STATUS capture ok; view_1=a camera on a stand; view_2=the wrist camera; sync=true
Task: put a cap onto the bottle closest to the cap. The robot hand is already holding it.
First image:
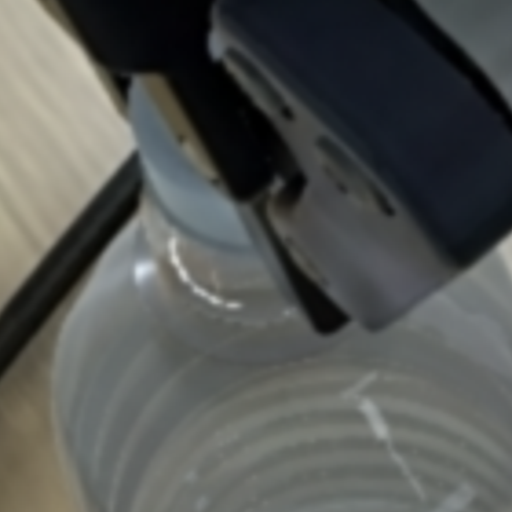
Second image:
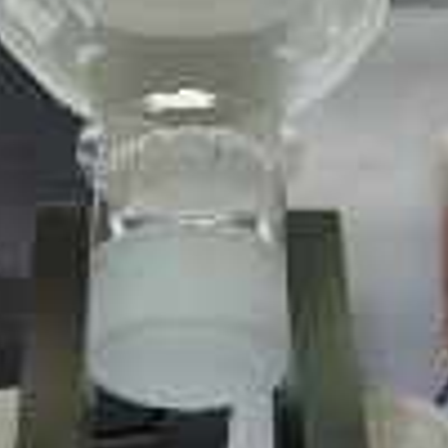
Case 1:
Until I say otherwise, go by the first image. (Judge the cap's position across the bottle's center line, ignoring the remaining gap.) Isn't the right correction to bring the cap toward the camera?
Yes
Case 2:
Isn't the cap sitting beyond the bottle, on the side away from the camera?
Yes
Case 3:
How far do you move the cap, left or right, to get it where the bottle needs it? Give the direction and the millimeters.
3.2 mm left
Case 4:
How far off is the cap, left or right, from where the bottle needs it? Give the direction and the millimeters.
3.2 mm right
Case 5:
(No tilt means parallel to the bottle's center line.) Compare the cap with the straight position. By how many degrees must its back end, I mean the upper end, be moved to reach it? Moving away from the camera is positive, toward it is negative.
+3°
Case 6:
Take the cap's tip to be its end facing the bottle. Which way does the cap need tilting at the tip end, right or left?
Left
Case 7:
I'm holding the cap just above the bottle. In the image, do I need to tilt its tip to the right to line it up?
No
